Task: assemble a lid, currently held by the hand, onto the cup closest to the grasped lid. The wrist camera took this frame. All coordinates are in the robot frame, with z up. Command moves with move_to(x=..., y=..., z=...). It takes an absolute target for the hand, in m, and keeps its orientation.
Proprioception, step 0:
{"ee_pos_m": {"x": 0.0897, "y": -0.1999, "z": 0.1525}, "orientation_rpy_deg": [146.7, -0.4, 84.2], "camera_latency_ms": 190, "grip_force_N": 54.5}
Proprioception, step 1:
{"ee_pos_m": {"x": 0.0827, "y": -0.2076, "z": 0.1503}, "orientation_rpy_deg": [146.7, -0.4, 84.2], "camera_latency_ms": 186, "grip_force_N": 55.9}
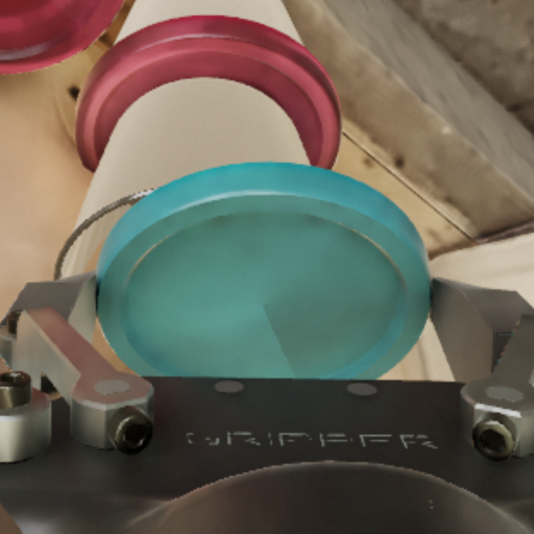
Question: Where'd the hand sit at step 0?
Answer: {"x": 0.0897, "y": -0.1999, "z": 0.1525}
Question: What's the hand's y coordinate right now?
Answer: -0.2076
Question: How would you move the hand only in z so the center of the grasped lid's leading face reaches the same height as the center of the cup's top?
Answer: move_to(x=0.0827, y=-0.2076, z=0.1469)
